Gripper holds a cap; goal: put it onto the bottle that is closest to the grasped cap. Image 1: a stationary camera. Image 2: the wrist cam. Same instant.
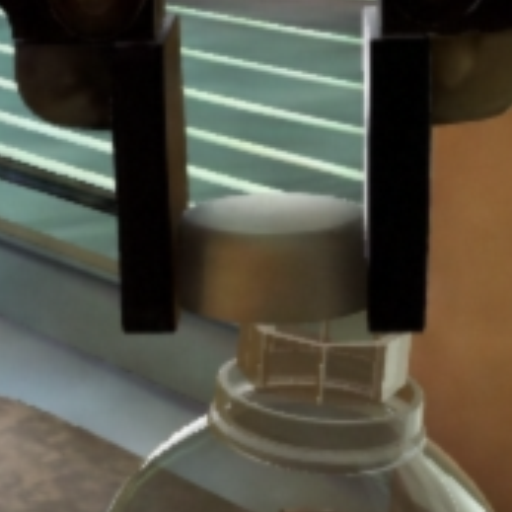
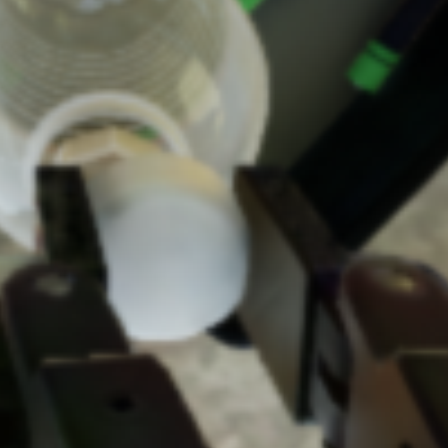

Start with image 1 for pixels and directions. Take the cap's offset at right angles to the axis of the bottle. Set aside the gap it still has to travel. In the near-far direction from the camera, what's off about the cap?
It's too far from the camera.
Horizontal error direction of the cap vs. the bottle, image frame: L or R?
L
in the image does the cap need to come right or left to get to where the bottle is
right
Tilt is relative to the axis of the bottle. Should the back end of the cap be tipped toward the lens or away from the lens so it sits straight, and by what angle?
Toward the lens, 2°
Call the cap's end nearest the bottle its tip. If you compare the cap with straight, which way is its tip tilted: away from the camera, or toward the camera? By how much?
Toward the camera, 2 degrees
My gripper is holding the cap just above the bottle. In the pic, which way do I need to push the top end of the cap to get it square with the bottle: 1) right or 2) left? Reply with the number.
1
